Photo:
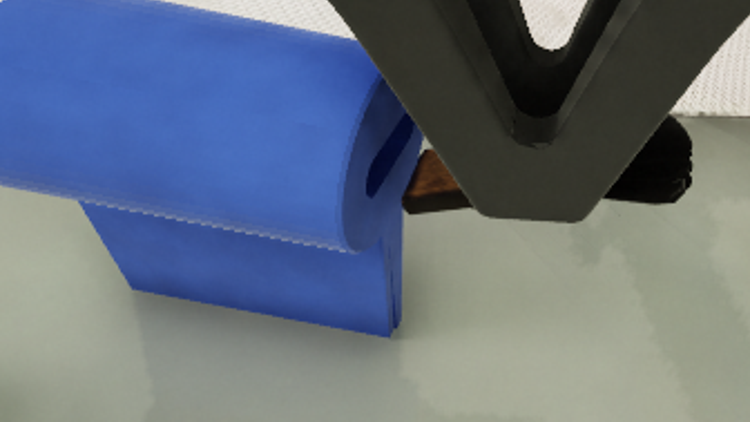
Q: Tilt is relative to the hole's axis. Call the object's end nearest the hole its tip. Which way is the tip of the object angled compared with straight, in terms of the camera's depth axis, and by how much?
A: Away from the camera, 8°
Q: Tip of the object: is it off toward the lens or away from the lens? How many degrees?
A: Away from the lens, 8°
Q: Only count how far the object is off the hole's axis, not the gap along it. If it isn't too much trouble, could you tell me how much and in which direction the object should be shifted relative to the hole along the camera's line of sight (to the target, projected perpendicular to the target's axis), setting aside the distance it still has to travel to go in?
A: 3.0 mm toward the camera
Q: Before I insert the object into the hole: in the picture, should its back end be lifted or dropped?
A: Dropped
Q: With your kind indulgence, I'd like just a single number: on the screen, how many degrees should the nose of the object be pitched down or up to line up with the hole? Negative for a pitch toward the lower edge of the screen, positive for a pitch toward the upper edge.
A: +17°
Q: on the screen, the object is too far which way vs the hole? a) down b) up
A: a
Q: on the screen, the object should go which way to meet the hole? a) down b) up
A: b
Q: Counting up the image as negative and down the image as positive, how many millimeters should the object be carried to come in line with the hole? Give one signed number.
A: -3.8 mm
